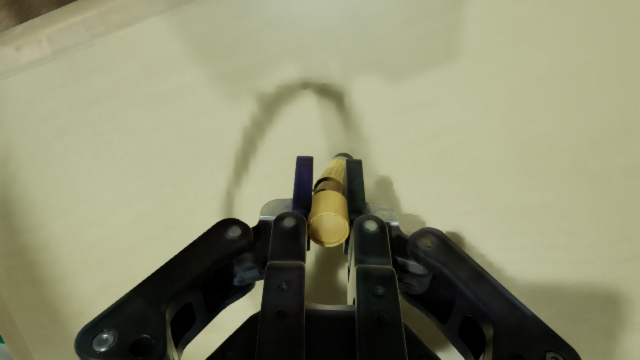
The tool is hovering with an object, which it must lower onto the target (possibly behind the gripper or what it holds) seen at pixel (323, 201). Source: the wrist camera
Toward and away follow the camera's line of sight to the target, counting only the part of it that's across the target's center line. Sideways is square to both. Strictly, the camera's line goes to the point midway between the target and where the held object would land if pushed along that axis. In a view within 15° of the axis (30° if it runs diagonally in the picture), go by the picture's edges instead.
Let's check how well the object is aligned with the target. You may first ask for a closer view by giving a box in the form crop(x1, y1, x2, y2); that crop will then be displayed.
crop(280, 130, 390, 240)
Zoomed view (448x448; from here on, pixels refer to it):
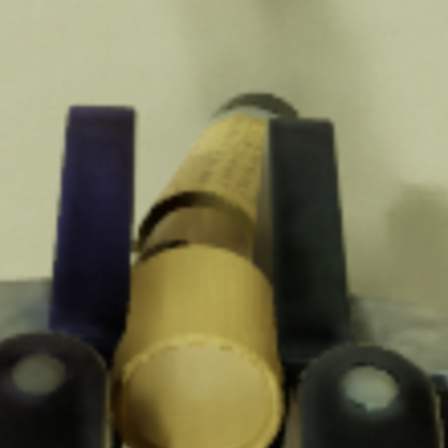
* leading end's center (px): (196, 312)
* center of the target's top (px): (178, 293)
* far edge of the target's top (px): (156, 338)
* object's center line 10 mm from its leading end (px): (196, 373)
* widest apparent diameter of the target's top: 109 px
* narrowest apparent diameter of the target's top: 101 px
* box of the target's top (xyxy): [125, 241, 232, 343]
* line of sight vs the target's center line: 22 deg
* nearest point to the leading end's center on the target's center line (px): (149, 348)
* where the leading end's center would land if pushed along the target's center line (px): (222, 259)
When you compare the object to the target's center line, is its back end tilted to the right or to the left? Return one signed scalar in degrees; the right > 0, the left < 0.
14
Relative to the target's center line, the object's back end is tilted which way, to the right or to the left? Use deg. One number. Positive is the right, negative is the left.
14
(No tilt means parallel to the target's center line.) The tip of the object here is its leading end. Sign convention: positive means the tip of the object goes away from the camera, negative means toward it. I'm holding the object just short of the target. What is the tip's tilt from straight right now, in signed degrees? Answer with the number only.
-9
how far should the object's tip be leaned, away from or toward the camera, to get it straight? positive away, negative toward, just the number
+9°
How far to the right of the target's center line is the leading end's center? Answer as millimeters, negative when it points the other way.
2.5
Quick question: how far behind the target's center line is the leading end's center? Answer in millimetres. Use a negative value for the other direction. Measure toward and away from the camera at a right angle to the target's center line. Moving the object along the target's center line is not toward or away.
-5.6
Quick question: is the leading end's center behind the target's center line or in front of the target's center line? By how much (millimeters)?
in front, 5.6 mm
